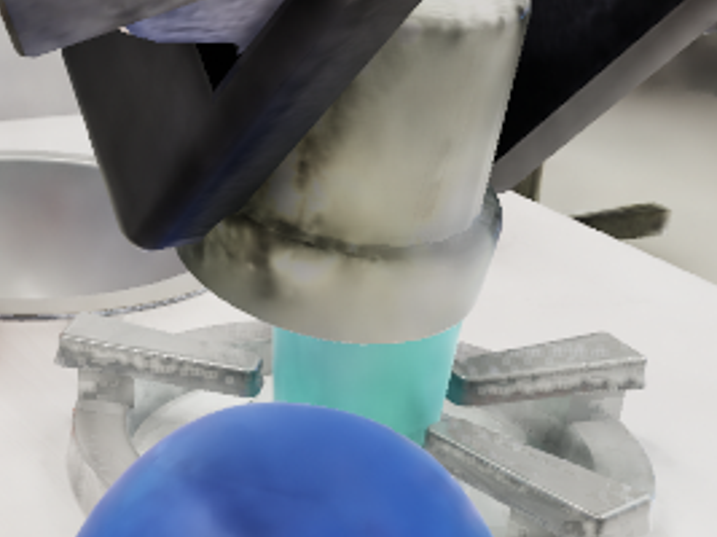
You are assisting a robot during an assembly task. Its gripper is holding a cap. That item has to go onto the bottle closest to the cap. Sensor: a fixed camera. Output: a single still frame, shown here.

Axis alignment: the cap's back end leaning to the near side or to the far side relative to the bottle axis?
near side

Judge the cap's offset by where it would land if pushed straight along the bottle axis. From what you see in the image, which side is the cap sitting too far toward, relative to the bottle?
The right

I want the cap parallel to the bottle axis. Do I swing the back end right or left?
left

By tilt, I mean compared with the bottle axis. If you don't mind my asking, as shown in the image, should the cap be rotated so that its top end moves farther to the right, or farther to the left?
Its top end should move 8° farther to the left.
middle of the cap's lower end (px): [323, 254]
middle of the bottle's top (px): [287, 438]
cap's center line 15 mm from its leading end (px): [366, 89]
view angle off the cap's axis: 59°
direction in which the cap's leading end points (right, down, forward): [-0.11, 0.82, 0.56]
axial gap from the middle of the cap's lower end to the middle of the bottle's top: 17.6 mm
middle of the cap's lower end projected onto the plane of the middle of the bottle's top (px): [303, 444]
